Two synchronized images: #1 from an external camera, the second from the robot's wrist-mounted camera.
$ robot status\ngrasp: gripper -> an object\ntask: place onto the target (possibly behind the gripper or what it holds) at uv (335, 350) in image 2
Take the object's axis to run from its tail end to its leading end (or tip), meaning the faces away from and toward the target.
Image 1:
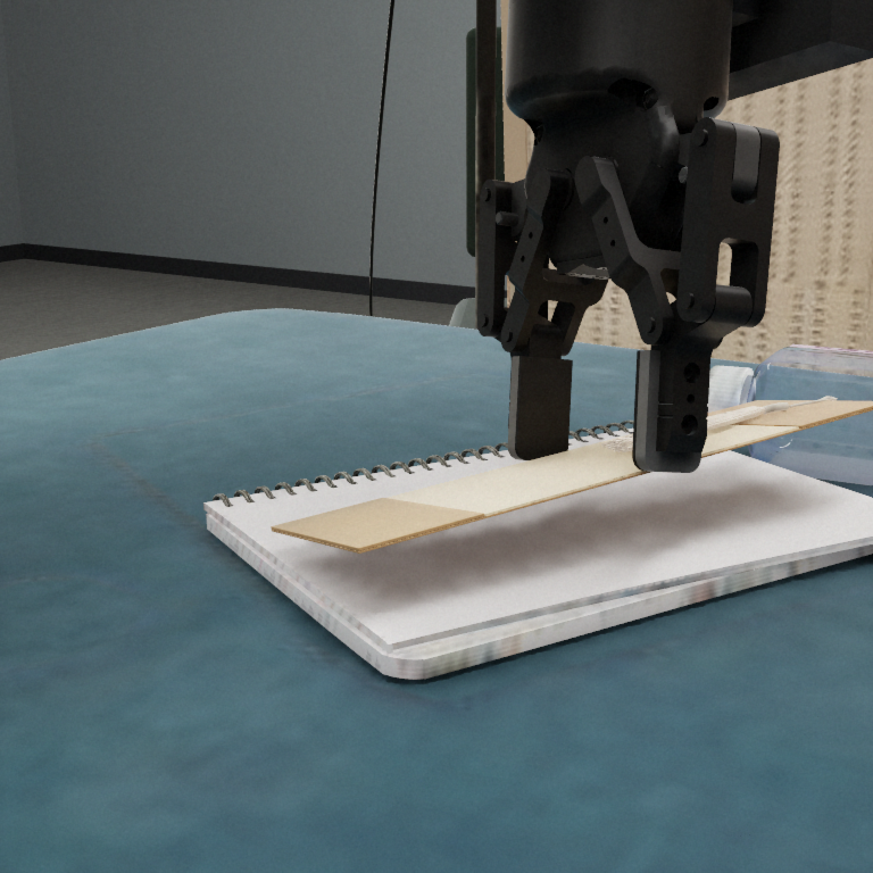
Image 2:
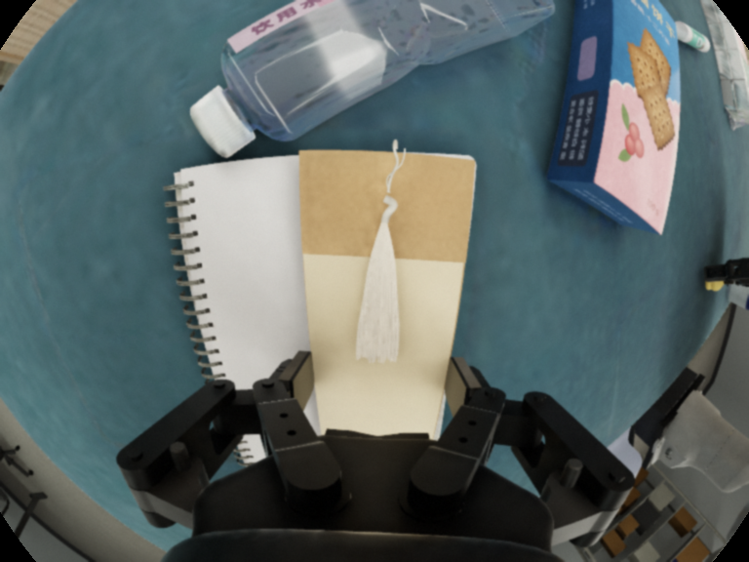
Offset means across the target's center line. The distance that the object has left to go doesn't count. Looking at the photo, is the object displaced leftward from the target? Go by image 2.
No

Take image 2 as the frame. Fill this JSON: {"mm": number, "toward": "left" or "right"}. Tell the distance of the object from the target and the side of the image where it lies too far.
{"mm": 21.2, "toward": "right"}

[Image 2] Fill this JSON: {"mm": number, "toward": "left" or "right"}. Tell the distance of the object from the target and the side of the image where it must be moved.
{"mm": 21.2, "toward": "left"}

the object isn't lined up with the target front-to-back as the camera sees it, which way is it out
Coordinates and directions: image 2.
back, away from the camera

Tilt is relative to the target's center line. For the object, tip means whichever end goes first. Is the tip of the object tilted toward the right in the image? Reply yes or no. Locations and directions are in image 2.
yes

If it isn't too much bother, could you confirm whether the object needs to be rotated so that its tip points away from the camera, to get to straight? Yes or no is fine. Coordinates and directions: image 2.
Yes

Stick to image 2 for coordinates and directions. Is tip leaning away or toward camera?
toward
